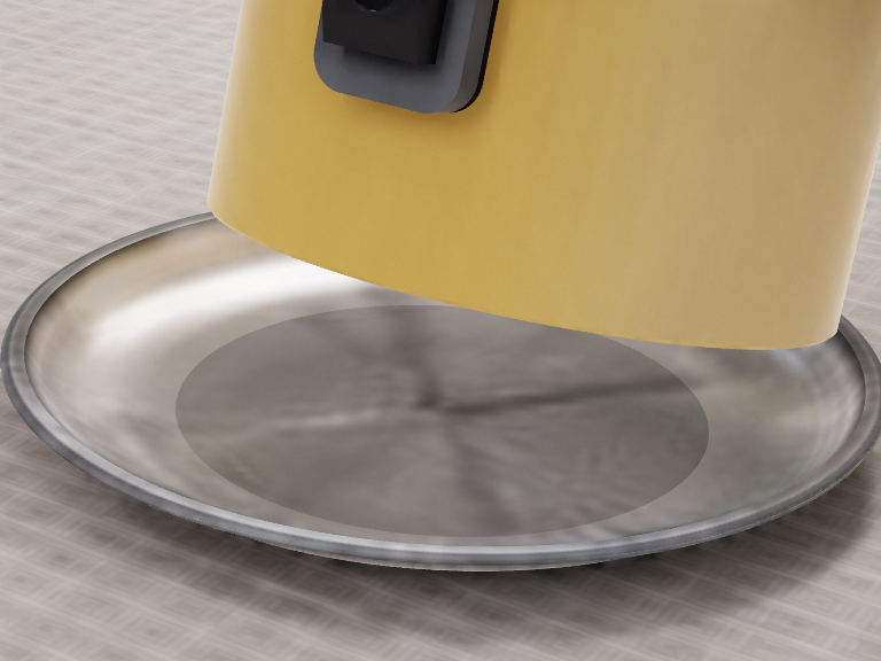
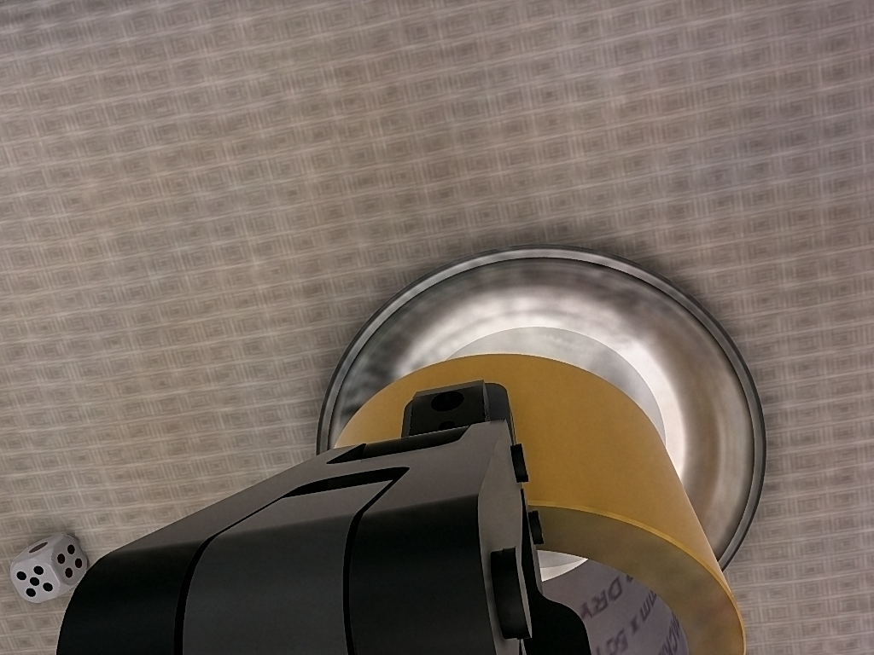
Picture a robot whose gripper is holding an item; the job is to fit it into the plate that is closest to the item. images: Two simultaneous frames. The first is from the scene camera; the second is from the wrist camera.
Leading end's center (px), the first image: [521, 261]
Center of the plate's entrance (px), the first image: [446, 343]
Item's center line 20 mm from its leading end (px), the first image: [547, 133]
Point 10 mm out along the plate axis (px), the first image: [449, 285]
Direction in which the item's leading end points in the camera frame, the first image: [-0.19, 0.96, 0.19]
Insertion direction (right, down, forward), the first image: [-0.05, 0.92, 0.40]
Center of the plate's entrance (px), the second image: [536, 468]
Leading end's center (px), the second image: [496, 498]
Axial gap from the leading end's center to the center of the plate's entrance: 17.5 mm
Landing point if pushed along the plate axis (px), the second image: [494, 471]
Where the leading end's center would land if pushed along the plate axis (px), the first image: [514, 366]
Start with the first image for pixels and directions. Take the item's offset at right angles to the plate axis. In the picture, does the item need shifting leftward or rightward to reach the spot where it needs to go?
It needs shifting leftward.
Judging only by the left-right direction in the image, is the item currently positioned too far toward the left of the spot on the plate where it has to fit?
No
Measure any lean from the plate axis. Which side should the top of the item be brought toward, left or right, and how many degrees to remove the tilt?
Left, 7.9°
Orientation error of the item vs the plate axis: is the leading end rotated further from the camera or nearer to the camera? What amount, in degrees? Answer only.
Nearer, 12.4 degrees
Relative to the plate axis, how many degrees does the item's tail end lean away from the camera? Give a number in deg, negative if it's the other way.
12.4
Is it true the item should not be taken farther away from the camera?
No
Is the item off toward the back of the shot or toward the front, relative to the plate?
Toward the front
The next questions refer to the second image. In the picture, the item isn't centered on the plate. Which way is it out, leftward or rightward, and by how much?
Leftward, 13.0 mm
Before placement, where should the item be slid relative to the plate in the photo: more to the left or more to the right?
It should be slid more to the right.
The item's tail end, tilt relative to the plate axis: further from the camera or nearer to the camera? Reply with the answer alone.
Further
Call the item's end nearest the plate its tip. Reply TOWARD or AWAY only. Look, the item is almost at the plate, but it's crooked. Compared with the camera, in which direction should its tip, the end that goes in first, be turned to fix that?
AWAY
